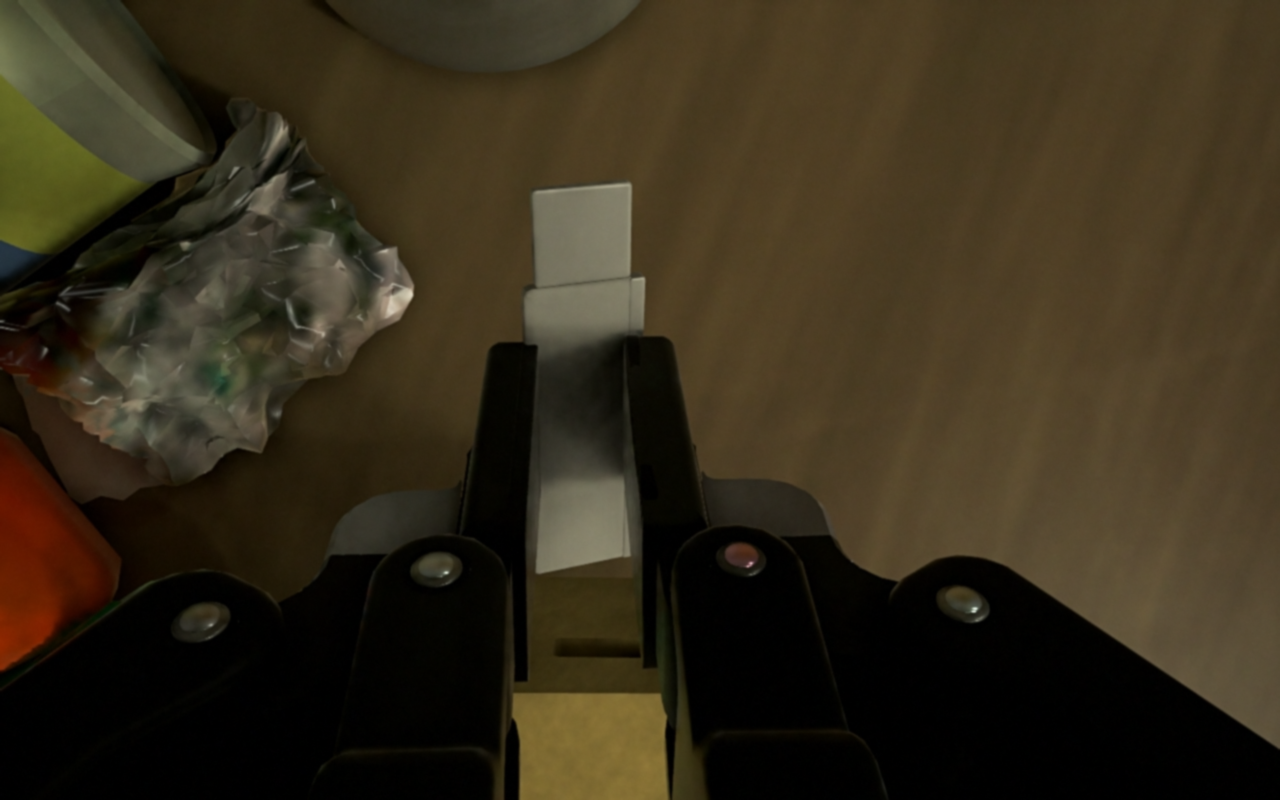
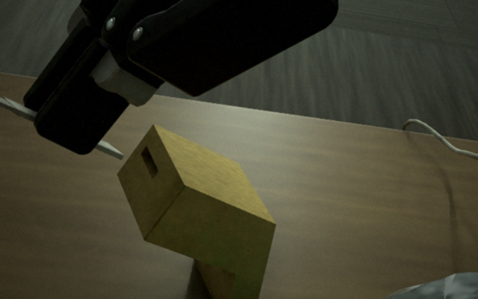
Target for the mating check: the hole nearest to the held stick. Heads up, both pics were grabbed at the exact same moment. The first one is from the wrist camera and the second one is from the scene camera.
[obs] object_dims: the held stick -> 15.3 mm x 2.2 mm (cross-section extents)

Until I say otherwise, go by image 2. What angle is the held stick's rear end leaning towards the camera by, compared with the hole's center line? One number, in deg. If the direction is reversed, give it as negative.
1
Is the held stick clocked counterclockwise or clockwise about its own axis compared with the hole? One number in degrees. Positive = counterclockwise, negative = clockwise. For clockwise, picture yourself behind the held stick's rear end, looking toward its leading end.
17
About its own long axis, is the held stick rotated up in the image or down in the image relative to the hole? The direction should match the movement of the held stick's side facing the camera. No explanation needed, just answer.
Up
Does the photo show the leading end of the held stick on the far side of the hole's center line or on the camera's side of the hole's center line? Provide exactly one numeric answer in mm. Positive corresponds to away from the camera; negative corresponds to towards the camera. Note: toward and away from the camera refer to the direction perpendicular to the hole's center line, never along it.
-4
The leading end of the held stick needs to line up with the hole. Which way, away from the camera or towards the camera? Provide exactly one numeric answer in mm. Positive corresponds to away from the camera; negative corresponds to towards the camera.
4
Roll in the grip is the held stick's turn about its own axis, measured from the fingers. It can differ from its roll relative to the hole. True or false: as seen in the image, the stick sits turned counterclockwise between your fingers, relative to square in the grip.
True
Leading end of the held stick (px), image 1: x=583, y=561
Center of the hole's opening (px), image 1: x=609, y=648
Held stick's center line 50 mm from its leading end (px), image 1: x=582, y=232
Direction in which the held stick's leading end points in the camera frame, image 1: [-0.03, 0.86, 0.51]
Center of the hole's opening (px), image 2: x=149, y=162
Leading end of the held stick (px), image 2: x=115, y=151
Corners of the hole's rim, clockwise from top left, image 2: x=146, y=145, x=158, y=170, x=152, y=179, x=140, y=153
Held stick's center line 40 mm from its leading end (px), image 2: x=18, y=109
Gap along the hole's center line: 17 mm
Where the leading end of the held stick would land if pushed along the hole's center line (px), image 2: x=153, y=167
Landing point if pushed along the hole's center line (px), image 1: x=581, y=649
